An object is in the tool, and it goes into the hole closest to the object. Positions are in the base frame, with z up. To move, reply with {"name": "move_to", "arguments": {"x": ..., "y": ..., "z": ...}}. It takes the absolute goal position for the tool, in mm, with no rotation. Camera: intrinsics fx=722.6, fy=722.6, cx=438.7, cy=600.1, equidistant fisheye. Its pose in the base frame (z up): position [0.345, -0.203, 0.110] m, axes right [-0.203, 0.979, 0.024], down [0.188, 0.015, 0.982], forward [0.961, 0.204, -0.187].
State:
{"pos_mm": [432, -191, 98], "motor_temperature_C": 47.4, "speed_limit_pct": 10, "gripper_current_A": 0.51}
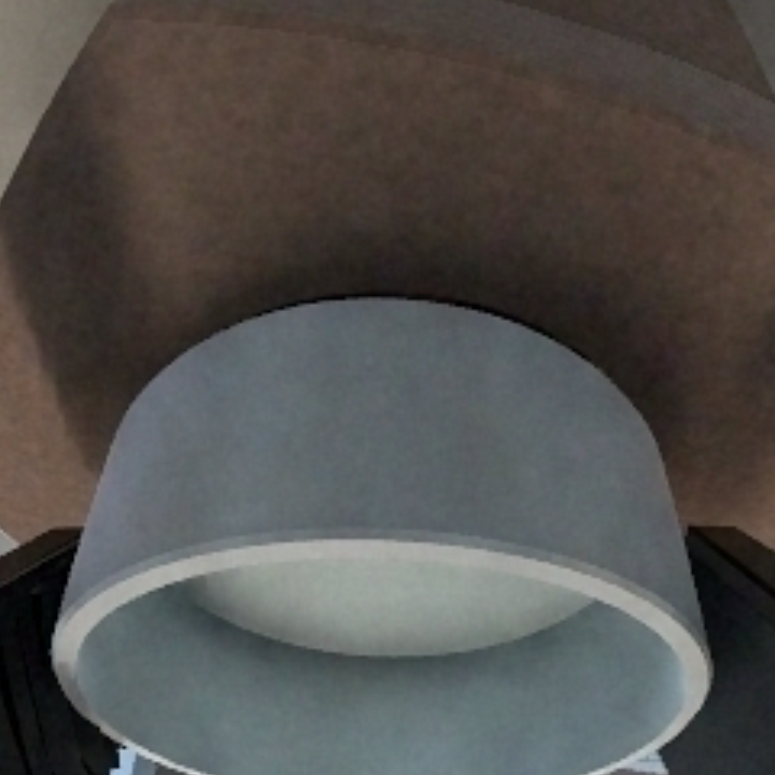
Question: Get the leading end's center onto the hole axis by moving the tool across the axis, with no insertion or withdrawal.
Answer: {"name": "move_to", "arguments": {"x": 439, "y": -190, "z": 100}}
